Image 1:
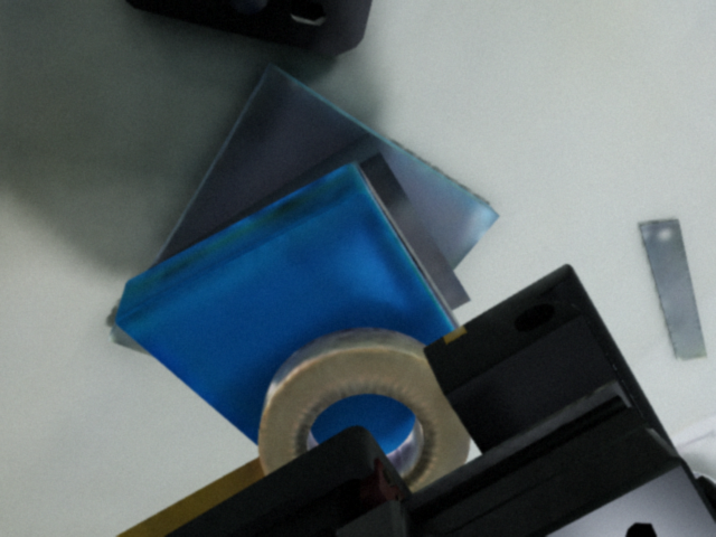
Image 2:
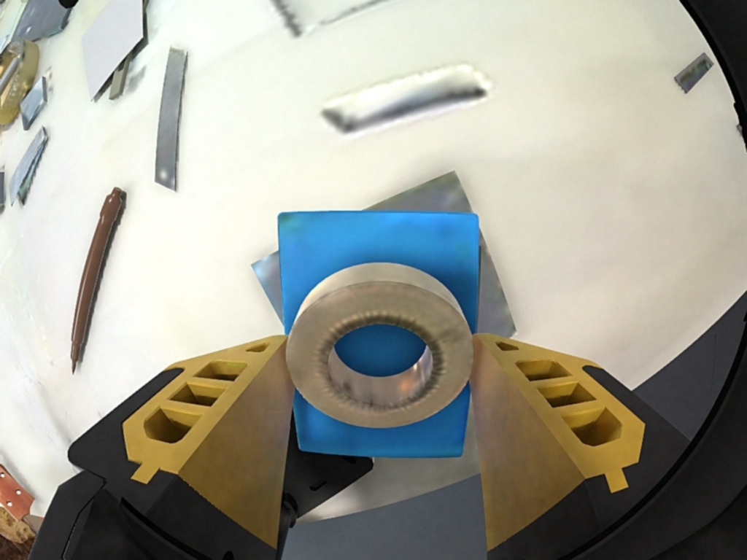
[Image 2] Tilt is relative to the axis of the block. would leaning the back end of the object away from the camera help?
no

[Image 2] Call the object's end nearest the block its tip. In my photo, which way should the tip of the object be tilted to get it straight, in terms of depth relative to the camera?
Away from the camera

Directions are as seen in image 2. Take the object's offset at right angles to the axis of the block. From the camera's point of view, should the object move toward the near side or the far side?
Toward the far side.
